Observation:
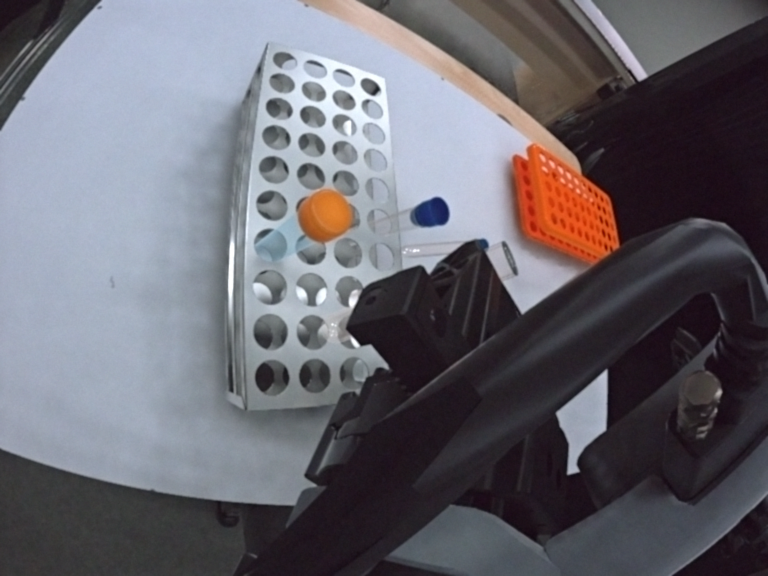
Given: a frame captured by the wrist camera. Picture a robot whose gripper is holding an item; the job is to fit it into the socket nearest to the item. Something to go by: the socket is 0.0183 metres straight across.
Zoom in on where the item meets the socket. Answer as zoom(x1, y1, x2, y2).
zoom(260, 290, 360, 390)
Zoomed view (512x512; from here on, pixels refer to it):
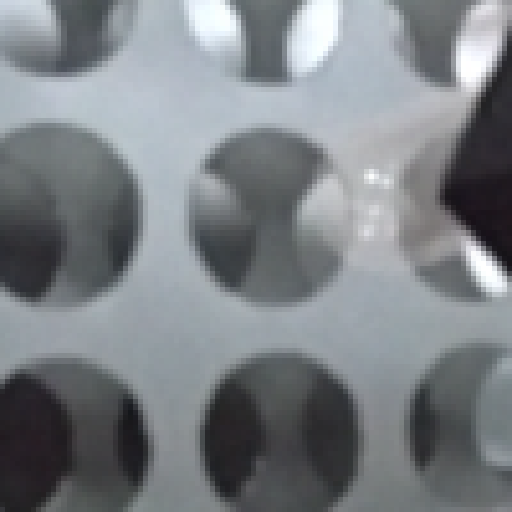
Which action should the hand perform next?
Swing the item's rear end 7° toward the bottom of the picture and 28° toward the viewer, pivoting on its leading end. Move the item 1.4 mm toward the top of the picture and 2.9 mm toward the viewer. Then guide it straight in.
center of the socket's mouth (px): (272, 218)
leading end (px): (334, 218)
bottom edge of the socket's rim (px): (292, 304)
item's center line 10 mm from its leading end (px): (409, 188)
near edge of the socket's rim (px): (191, 236)
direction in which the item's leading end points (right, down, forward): [-0.82, 0.35, 0.45]
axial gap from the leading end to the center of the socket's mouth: 9.3 mm
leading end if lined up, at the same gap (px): (305, 210)
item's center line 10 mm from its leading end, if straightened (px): (374, 209)
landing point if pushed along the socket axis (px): (299, 225)
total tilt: 29°
